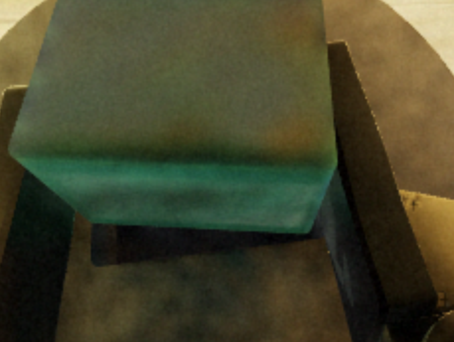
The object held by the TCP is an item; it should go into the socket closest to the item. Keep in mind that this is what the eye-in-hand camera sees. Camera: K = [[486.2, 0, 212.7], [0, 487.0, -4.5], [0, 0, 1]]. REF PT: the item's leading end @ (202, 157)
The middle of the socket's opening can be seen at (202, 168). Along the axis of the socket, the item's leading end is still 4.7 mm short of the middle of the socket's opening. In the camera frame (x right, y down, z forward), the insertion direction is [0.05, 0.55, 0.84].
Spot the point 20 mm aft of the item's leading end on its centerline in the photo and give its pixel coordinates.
(192, 114)

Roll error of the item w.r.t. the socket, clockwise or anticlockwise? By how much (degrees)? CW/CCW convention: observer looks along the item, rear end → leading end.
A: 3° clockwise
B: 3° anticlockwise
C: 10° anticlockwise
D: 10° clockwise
D

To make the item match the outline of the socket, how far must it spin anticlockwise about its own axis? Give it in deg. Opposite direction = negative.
10

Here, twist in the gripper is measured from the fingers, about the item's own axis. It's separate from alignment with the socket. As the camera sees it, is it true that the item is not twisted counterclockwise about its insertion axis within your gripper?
Yes

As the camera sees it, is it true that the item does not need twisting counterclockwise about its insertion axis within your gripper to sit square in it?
No

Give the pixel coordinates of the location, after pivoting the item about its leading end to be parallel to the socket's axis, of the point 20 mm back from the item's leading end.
(193, 123)

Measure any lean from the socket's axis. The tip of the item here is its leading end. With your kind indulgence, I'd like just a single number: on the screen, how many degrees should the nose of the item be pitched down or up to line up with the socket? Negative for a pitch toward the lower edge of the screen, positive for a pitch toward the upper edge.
+4°

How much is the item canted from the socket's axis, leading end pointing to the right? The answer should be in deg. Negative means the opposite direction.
1

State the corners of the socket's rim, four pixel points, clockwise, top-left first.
(94, 110), (295, 85), (328, 237), (90, 268)

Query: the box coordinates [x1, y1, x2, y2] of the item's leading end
[87, 93, 310, 236]

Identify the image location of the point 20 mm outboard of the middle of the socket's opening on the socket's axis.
(194, 138)

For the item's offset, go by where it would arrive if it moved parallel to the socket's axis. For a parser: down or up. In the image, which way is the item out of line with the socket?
up

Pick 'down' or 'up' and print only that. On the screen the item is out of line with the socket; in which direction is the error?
up

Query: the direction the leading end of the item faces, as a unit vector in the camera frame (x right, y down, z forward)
[0.06, 0.61, 0.79]

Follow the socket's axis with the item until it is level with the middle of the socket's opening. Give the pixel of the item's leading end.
(204, 163)
